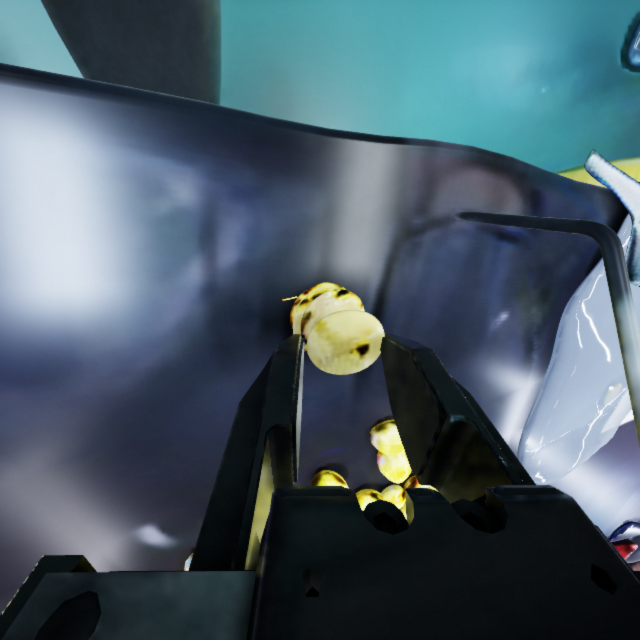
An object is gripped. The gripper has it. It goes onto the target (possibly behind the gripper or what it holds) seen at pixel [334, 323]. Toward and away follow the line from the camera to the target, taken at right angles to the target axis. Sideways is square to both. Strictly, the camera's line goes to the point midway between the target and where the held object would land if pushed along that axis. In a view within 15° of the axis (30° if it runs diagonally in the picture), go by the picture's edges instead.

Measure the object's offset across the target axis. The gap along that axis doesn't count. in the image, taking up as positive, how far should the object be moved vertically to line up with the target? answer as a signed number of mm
+3 mm
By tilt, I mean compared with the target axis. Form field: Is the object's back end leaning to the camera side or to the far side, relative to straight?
The back end leans 3.2° to the camera side.
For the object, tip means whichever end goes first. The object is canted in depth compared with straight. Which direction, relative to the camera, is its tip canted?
Away from the camera
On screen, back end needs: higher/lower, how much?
Higher, 16.9°
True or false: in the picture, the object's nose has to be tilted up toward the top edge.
False
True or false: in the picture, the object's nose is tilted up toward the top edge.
True
